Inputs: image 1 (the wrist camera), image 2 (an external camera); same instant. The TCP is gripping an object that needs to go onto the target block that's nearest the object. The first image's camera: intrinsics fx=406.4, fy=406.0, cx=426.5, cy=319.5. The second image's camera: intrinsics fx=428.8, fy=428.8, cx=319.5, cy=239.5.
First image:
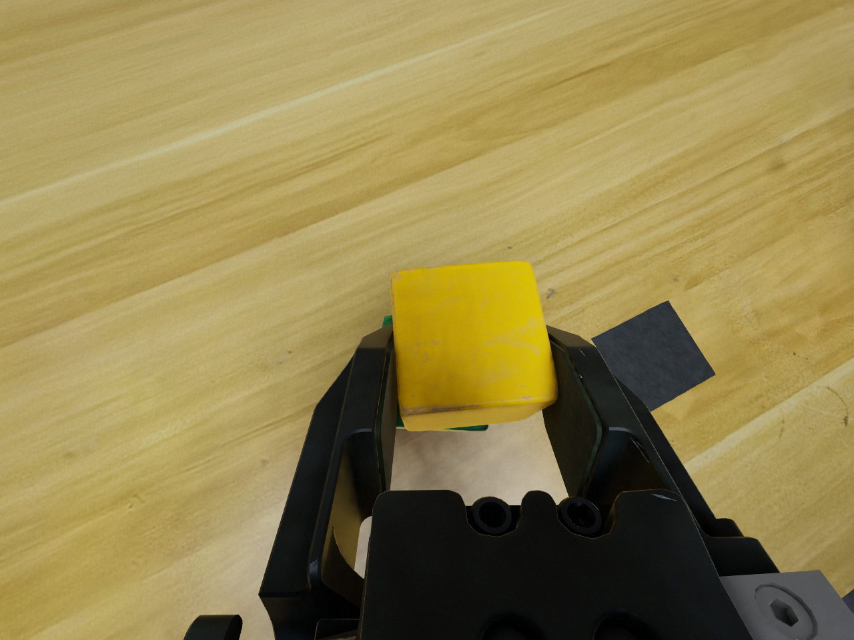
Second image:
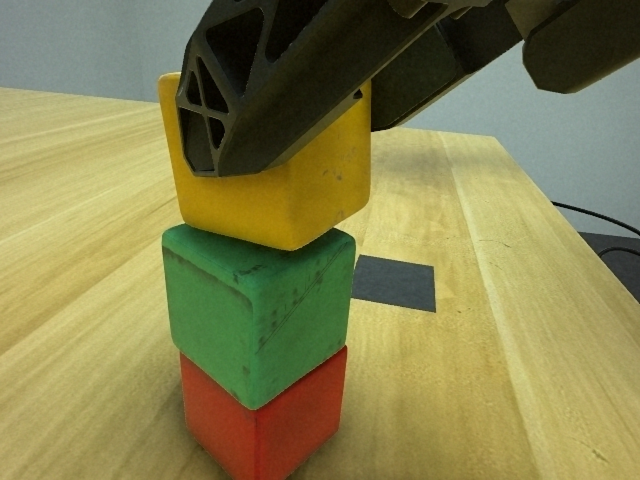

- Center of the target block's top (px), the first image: [434, 370]
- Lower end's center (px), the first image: [458, 368]
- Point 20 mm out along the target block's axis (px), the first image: [439, 360]
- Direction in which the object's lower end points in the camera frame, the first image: [-0.01, 0.36, 0.93]
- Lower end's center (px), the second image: [279, 215]
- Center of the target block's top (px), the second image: [260, 232]
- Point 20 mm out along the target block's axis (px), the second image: [261, 163]
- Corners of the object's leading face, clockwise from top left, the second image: [180, 225], [270, 188], [372, 204], [293, 255]
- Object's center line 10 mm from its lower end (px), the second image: [277, 182]
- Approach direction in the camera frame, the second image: [-0.07, 0.90, 0.42]
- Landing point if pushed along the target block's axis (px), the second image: [279, 224]
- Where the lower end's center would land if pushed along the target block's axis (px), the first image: [457, 370]
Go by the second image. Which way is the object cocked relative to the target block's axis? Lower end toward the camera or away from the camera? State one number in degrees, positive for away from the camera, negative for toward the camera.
-2
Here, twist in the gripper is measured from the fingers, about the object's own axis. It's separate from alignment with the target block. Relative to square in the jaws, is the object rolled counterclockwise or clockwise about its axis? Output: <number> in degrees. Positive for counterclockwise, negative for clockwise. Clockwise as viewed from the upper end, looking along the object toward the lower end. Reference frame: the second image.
+5
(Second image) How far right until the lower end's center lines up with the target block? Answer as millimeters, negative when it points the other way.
-5
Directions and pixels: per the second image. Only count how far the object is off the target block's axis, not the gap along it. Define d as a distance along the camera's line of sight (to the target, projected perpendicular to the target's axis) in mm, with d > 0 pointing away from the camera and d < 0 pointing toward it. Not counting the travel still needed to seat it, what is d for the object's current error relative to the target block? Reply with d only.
6
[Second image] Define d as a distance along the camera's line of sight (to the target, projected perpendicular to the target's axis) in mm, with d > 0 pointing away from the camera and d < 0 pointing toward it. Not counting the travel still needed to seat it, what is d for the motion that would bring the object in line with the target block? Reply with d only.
-6
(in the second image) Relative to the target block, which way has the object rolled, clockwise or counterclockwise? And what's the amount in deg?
Counterclockwise, 8°
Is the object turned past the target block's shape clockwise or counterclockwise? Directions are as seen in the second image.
counterclockwise
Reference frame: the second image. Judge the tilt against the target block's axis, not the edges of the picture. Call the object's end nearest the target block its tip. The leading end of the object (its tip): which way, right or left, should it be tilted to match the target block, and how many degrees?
Left, 6°
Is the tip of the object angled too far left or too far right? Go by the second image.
Too far right
